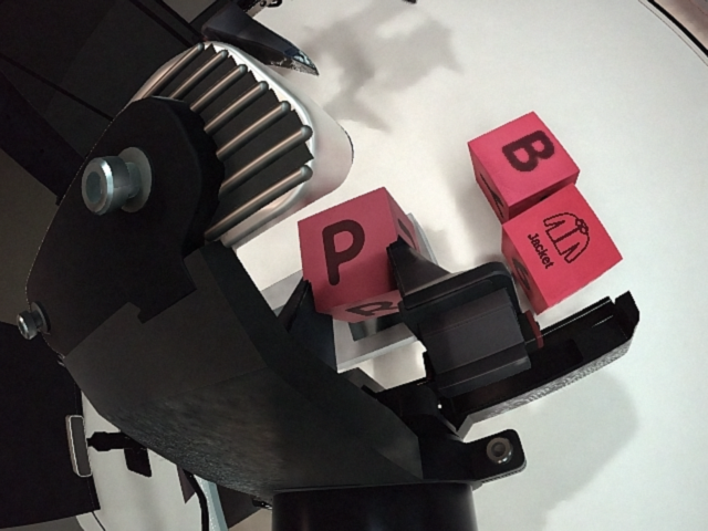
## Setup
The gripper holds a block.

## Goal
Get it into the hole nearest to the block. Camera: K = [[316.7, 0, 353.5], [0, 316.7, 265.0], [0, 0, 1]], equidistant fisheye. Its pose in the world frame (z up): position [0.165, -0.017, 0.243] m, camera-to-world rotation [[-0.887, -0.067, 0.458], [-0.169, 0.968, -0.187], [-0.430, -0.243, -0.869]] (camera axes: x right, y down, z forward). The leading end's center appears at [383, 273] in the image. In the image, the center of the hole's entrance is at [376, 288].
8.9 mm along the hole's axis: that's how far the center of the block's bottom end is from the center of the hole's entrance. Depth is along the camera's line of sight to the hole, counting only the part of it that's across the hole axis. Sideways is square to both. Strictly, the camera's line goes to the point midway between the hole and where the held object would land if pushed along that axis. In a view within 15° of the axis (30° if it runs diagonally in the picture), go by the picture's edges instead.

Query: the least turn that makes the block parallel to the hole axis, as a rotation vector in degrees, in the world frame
[0, 0, 0]

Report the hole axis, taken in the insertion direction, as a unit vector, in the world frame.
[0.00, 0.00, -1.00]

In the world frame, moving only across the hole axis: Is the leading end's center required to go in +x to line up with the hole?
Yes

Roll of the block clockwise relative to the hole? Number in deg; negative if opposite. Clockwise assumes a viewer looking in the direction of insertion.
+9

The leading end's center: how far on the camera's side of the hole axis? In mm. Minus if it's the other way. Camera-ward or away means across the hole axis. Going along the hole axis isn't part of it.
+2.8

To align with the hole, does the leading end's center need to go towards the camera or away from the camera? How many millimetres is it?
2.8 mm away

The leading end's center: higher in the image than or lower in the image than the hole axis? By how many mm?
10.2 mm higher

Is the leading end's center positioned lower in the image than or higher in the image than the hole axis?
Higher

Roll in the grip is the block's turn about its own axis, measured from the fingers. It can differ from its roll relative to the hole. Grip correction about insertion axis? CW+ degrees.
-8°

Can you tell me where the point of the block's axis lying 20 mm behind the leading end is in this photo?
[370, 265]

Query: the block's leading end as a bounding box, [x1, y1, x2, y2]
[341, 223, 432, 323]

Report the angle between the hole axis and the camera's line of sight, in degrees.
24

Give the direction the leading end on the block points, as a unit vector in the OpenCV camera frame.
[0.43, 0.24, 0.87]

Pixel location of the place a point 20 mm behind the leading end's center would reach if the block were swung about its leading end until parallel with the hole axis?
[370, 265]

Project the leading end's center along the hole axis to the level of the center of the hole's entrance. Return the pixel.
[388, 276]
